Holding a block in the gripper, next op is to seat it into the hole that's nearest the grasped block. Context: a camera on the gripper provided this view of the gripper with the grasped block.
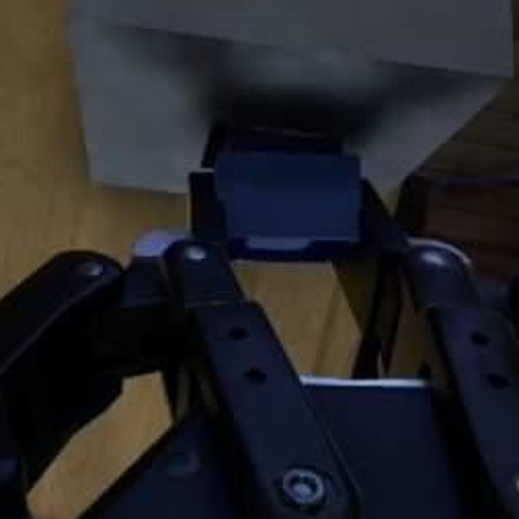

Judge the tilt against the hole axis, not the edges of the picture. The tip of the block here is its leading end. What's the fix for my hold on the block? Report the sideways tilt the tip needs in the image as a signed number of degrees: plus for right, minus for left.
4°

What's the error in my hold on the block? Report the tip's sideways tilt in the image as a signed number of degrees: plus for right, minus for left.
-4°

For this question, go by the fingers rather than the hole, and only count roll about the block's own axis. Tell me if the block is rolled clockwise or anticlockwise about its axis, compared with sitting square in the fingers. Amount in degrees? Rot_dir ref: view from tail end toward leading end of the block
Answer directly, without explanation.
2 degrees anticlockwise

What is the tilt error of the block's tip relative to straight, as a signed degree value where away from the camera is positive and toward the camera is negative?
-4°

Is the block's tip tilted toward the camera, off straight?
Yes.

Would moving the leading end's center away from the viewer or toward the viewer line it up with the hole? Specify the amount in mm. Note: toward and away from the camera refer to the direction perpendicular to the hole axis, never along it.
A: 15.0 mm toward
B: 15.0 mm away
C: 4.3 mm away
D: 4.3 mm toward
B

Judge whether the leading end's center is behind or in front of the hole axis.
in front

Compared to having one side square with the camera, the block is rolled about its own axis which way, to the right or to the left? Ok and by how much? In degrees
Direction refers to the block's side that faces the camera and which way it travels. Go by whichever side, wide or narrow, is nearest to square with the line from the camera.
9 degrees right

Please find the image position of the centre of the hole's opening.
(266, 153)

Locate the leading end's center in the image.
(278, 154)

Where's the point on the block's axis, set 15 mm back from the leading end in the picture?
(278, 214)

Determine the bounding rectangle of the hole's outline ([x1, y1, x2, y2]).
[199, 119, 345, 181]

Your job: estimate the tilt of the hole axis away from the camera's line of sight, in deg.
67

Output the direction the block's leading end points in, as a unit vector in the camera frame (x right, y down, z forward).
[0.03, -0.97, 0.25]

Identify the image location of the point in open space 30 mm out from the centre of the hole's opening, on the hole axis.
(258, 262)

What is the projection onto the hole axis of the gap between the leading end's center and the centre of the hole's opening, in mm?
6.6

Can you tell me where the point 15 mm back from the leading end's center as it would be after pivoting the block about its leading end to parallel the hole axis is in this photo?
(273, 213)

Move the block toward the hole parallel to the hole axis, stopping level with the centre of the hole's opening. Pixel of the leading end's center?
(279, 130)

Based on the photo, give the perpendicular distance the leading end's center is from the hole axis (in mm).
15.3
